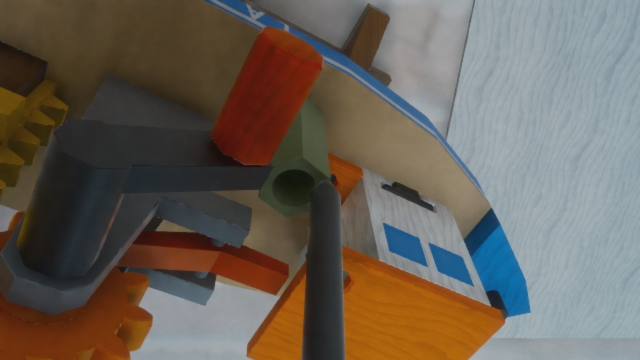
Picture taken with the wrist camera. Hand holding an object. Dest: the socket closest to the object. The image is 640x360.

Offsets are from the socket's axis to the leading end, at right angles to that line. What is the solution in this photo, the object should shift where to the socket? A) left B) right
A

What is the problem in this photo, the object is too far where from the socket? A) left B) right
B

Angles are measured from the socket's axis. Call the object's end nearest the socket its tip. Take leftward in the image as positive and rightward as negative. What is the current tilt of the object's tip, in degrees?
-3°

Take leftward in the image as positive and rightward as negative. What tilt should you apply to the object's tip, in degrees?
3°

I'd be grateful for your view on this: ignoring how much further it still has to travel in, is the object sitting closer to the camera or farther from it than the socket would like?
closer

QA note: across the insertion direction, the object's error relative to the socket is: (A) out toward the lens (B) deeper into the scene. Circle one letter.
A

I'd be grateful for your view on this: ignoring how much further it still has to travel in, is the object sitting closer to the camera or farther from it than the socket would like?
closer
